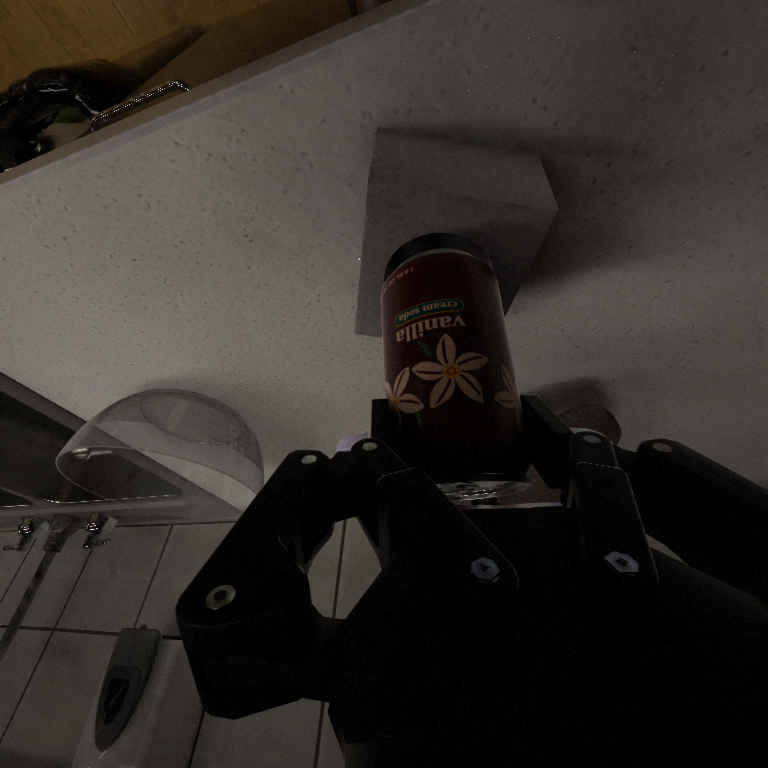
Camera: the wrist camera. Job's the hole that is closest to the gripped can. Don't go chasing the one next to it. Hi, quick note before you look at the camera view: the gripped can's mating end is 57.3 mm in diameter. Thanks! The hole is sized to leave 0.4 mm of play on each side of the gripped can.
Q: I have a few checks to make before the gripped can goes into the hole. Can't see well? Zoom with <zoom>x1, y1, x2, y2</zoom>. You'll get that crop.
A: <zoom>210, 190, 630, 610</zoom>
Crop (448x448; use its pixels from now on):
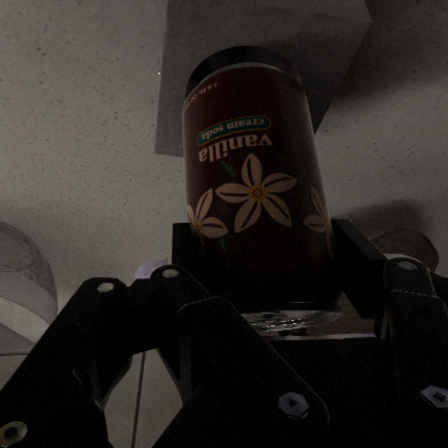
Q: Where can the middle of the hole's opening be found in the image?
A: [242, 97]
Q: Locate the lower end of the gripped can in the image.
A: [241, 96]
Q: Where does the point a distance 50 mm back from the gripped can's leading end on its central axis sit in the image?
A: [252, 191]
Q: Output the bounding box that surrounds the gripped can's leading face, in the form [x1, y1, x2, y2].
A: [192, 60, 292, 125]
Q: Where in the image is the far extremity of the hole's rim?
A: [243, 138]
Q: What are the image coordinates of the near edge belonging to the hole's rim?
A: [241, 45]
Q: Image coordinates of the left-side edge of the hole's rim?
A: [186, 100]
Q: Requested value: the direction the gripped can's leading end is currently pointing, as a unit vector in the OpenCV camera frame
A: [-0.04, -0.91, 0.40]
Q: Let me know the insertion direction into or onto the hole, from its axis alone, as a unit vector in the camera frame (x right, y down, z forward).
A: [0.06, -0.80, 0.59]
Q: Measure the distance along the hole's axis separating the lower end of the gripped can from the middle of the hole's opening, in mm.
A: 11 mm
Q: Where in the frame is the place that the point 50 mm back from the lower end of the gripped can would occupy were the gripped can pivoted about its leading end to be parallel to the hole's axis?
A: [243, 176]
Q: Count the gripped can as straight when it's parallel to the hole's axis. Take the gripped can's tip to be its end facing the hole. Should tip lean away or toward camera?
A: away
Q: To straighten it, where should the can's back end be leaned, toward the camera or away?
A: It should be leaned toward the camera.
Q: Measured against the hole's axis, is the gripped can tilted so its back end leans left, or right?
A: right
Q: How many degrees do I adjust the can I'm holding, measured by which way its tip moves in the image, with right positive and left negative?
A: 4°
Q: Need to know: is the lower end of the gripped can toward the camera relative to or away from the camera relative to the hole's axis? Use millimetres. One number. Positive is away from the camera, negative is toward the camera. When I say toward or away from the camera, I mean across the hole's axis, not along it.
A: -10
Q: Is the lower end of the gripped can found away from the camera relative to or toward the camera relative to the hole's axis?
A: toward
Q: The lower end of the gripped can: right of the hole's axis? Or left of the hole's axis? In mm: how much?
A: left, 1 mm
